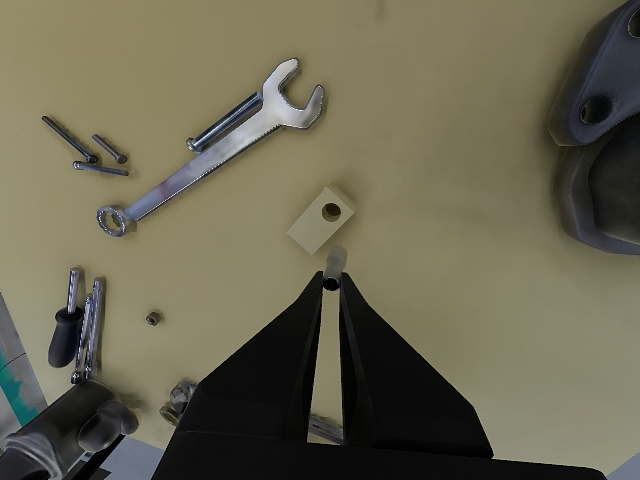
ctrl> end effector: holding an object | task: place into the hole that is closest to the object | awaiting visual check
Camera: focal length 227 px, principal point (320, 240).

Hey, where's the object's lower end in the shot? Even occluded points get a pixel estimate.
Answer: (338, 253)
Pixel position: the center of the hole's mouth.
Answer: (331, 212)
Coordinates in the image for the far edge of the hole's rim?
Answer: (327, 221)
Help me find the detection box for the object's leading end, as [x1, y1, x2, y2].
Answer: [328, 245, 347, 260]
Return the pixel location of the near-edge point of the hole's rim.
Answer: (334, 203)
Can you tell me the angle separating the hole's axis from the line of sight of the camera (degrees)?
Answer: 16
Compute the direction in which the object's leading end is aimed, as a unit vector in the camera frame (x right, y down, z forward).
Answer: [0.20, -0.57, 0.80]
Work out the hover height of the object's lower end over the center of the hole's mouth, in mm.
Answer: 15
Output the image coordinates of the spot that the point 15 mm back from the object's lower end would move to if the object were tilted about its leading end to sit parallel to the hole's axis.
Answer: (334, 265)
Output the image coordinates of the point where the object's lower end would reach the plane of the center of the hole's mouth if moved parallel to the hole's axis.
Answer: (340, 244)
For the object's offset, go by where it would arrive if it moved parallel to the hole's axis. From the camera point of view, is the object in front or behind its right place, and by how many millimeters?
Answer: Behind, 17 mm
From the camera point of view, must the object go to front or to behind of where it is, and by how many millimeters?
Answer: To front, 17 mm
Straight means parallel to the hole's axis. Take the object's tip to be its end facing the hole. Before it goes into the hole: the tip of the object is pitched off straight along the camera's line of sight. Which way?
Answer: Toward the lens
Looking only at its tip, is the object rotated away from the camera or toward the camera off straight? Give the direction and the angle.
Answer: Toward the camera, 14°
